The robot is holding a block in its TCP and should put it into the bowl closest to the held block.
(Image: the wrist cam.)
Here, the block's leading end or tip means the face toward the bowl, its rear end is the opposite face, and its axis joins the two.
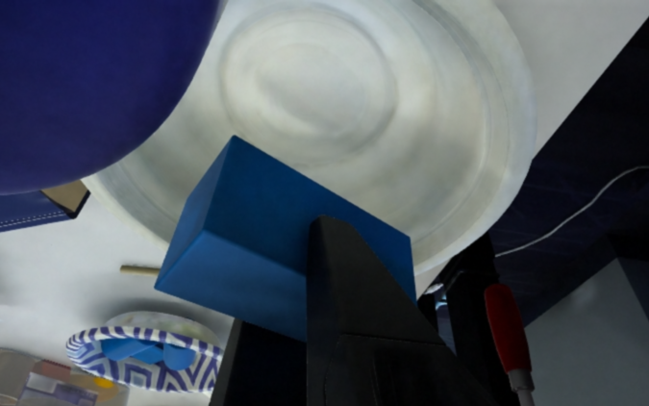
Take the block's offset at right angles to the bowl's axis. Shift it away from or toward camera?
Away
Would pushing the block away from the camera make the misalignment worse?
No
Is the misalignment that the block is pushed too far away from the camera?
No
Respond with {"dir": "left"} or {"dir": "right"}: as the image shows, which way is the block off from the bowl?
{"dir": "right"}
